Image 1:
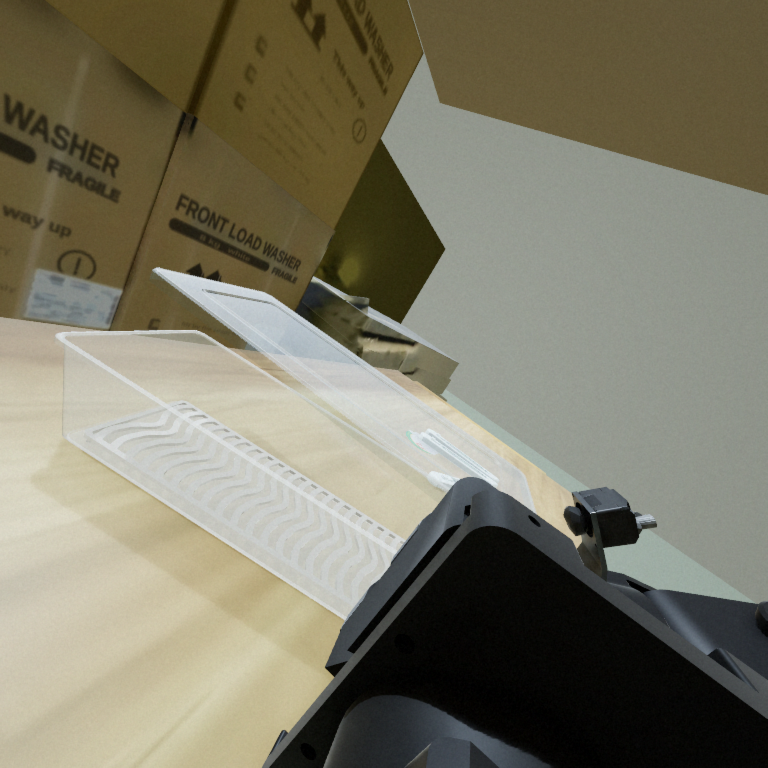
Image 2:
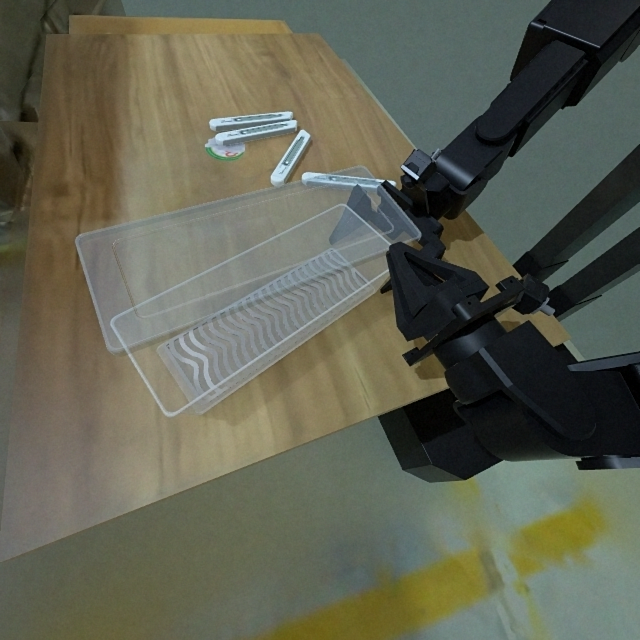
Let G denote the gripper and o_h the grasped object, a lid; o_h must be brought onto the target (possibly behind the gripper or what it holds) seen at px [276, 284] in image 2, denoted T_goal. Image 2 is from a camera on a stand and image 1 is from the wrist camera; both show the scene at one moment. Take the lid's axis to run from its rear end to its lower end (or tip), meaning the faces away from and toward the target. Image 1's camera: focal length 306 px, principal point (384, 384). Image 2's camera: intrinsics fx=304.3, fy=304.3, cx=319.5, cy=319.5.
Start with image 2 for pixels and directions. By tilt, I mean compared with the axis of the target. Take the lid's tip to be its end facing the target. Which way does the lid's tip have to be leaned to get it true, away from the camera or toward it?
Toward
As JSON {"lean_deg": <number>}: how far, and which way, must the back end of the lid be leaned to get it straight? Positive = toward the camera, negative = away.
{"lean_deg": -2.2}
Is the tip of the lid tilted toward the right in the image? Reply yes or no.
no
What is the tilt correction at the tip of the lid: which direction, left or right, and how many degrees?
Right, 2.0°
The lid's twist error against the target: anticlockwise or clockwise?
The twist error is clockwise.
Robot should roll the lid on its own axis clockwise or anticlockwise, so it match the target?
anticlockwise
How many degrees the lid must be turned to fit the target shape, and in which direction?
10.3° counterclockwise
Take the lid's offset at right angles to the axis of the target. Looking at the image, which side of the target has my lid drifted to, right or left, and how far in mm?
Left, 6.4 mm
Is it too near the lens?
No
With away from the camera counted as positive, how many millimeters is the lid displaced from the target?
20.9 mm
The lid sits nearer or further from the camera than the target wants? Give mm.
Further, 20.9 mm.
